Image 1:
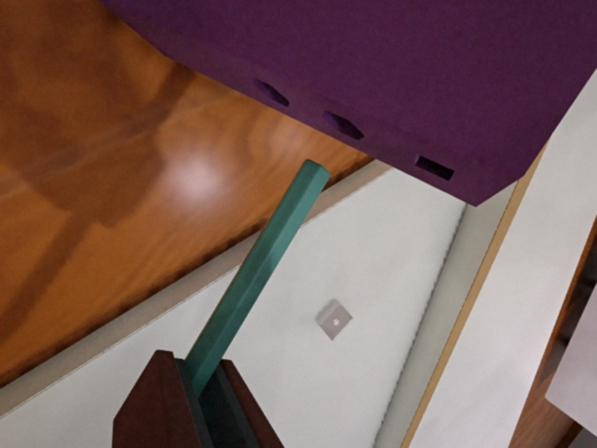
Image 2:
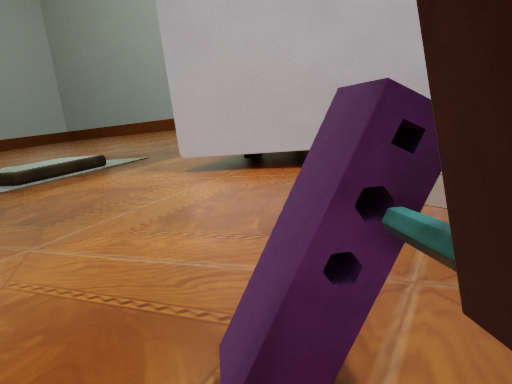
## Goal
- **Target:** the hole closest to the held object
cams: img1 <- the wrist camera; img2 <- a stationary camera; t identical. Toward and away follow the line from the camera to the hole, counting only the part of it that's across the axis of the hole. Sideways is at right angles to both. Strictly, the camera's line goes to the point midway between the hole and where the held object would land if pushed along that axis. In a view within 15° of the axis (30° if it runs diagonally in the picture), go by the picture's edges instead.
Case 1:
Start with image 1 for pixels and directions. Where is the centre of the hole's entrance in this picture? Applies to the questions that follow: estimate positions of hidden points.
[342, 125]
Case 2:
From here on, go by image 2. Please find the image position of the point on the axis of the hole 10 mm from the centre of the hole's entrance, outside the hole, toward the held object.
[387, 211]
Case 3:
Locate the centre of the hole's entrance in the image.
[374, 204]
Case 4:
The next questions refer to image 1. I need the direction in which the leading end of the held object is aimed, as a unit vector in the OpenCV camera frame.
[0.51, -0.86, 0.03]
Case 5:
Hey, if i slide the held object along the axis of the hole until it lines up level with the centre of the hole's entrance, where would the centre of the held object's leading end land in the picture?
[340, 128]
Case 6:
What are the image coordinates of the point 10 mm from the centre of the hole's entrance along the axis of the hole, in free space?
[322, 160]
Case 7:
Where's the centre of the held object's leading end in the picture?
[317, 167]
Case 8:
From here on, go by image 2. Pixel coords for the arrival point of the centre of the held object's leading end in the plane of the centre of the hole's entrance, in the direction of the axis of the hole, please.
[380, 210]
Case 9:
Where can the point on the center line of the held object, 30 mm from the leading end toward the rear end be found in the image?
[442, 241]
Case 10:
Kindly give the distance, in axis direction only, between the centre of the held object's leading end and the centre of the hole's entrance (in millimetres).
12 mm
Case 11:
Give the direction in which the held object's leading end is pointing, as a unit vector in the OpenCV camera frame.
[-0.01, -0.10, 1.00]
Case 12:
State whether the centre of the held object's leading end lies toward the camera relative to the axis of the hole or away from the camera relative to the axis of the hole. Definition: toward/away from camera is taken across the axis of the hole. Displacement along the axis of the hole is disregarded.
away
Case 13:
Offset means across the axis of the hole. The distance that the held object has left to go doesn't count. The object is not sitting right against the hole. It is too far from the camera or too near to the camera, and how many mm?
Too far from the camera, by 3 mm.
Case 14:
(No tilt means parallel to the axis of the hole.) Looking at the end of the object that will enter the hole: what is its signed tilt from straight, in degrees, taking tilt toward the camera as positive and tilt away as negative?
-7°
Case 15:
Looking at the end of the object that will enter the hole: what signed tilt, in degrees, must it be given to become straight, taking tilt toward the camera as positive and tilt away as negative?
7°
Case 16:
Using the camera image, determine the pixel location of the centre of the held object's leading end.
[395, 219]
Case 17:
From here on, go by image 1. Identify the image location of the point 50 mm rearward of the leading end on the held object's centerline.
[220, 328]
